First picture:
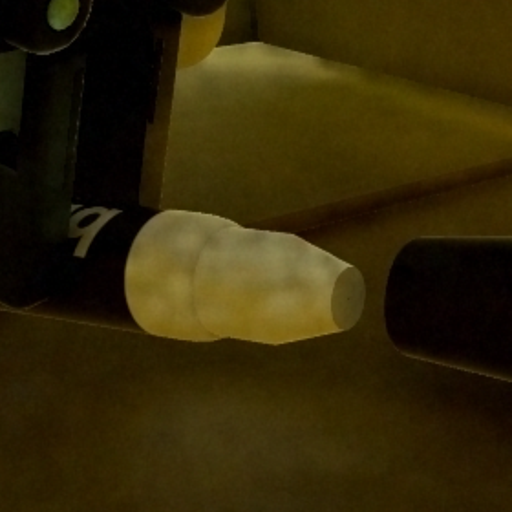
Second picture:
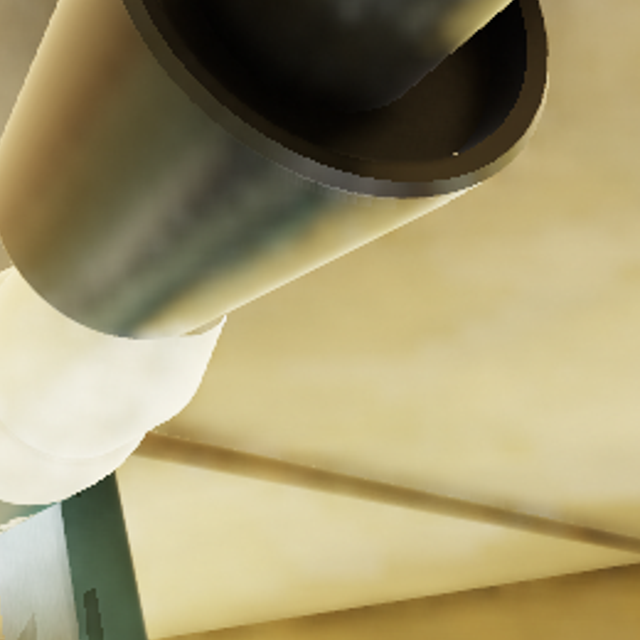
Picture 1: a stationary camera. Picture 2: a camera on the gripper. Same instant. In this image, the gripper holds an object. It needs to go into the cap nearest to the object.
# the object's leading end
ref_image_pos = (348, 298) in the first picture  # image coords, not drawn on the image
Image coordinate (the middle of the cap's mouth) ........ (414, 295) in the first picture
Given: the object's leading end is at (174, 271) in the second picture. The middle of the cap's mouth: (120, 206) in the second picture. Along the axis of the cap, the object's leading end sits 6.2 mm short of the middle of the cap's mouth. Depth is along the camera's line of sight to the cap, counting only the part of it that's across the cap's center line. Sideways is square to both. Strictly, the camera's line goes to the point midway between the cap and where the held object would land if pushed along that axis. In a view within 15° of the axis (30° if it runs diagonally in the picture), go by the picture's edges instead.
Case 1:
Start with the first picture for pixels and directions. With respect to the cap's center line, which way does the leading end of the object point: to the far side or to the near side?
near side

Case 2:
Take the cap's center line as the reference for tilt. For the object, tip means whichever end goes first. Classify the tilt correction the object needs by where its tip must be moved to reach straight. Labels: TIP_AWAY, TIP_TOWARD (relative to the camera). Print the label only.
TIP_AWAY

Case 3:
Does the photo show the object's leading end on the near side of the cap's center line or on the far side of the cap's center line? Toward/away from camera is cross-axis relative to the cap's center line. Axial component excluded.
near side

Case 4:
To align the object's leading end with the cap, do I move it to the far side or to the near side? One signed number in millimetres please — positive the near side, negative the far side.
-5.8

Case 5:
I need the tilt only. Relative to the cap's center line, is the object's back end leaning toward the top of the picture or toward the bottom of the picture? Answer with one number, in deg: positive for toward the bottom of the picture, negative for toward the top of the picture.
-1

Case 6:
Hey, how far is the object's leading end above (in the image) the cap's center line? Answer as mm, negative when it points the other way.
-1.4

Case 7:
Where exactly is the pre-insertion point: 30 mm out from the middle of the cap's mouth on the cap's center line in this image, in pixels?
(221, 271)

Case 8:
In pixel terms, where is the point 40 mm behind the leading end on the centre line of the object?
(106, 263)

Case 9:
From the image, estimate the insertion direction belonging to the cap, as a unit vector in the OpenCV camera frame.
[0.91, 0.09, -0.41]

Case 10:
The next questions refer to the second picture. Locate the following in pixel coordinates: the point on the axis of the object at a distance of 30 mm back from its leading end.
(18, 396)

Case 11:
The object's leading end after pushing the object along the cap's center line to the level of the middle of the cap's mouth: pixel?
(218, 233)

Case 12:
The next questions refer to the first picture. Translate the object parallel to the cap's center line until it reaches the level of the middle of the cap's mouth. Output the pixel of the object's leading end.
(392, 304)
